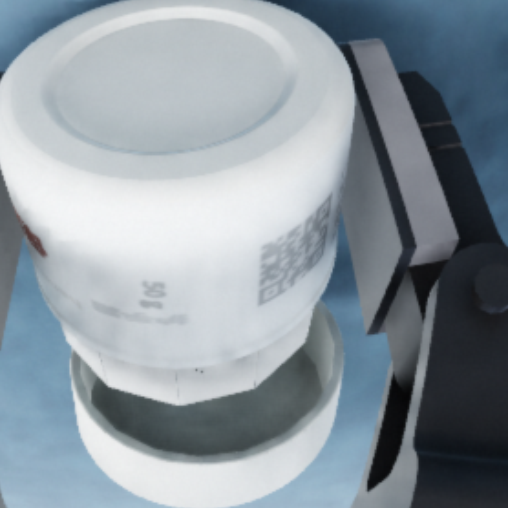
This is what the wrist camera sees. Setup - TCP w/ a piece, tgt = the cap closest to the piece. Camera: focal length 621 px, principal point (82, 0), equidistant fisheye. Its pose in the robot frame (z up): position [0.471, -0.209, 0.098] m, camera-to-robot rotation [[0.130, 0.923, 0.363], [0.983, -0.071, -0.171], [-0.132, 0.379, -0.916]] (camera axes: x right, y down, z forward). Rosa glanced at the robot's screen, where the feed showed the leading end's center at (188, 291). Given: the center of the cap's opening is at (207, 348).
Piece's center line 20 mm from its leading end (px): (182, 218)
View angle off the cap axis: 38.4°
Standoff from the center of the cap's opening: 12.9 mm
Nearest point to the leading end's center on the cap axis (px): (207, 304)
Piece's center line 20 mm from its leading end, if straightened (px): (185, 206)
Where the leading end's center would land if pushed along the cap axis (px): (189, 335)
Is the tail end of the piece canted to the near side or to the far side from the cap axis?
Near side
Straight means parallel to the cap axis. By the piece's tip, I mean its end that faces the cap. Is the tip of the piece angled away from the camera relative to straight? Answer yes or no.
yes
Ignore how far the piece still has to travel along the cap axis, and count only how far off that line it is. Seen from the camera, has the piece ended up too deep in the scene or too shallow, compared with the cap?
Too deep
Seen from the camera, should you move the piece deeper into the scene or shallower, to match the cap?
Shallower
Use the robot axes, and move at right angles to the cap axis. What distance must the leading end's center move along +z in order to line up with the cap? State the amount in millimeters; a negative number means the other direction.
3.6
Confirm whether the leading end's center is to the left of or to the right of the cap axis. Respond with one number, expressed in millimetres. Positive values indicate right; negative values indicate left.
-3.2
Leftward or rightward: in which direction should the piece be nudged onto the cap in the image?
Rightward
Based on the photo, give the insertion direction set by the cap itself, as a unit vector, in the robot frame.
[1.00, 0.00, 0.05]
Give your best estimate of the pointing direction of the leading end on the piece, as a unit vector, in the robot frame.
[1.00, 0.02, -0.09]
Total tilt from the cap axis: 8.1°
